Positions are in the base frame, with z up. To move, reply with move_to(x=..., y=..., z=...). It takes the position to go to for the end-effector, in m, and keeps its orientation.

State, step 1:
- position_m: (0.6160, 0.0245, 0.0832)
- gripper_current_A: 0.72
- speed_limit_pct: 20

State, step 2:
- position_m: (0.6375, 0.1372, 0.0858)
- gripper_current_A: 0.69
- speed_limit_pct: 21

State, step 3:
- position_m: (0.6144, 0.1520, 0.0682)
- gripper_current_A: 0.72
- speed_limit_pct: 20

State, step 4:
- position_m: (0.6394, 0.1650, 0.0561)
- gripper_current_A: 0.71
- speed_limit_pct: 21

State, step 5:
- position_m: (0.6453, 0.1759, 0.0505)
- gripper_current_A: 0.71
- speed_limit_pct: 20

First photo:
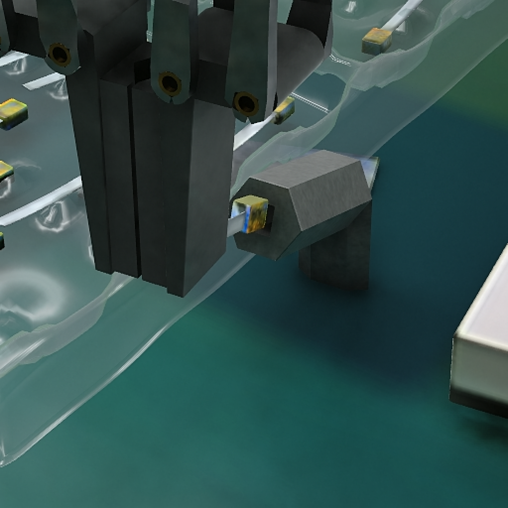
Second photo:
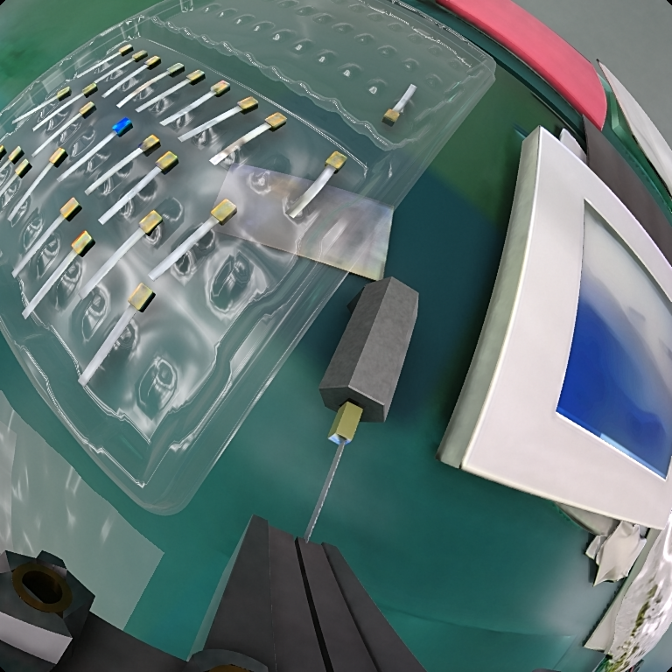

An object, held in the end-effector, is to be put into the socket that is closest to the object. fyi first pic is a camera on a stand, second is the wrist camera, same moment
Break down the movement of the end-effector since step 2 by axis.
(0.0078, 0.0387, -0.0353)

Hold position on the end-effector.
move_to(x=0.6453, y=0.1759, z=0.0505)

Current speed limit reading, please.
20%
